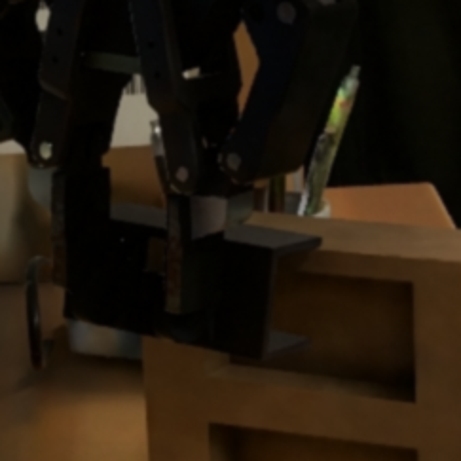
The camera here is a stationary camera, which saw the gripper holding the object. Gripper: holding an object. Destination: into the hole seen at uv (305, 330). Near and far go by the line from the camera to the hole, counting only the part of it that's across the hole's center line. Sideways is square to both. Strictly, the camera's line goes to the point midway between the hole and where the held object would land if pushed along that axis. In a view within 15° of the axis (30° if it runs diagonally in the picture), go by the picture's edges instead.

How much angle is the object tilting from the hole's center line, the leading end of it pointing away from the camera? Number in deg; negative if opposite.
4
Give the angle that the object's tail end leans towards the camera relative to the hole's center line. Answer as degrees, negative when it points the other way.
4
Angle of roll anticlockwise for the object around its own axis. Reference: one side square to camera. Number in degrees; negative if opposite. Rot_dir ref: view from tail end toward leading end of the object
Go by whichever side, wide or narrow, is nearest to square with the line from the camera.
-19
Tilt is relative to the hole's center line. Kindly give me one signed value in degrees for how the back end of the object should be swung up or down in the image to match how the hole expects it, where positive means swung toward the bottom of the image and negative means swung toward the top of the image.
+6°
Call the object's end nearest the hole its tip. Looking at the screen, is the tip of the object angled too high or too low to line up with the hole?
Too low
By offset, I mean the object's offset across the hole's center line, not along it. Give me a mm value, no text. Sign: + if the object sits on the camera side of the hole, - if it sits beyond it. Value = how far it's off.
-19
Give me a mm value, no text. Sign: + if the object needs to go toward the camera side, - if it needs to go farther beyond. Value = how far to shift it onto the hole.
19
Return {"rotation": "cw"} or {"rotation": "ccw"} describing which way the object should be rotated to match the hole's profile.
{"rotation": "ccw"}
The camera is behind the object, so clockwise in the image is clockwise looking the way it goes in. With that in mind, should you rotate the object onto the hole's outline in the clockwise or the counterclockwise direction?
Rotate it in the counterclockwise direction.
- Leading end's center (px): [216, 272]
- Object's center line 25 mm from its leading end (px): [174, 280]
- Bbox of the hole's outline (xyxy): [199, 260, 416, 403]
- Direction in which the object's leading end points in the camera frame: [0.48, -0.10, 0.87]
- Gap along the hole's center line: 0.4 cm
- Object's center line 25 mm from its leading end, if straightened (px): [174, 290]
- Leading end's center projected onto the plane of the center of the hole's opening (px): [223, 269]
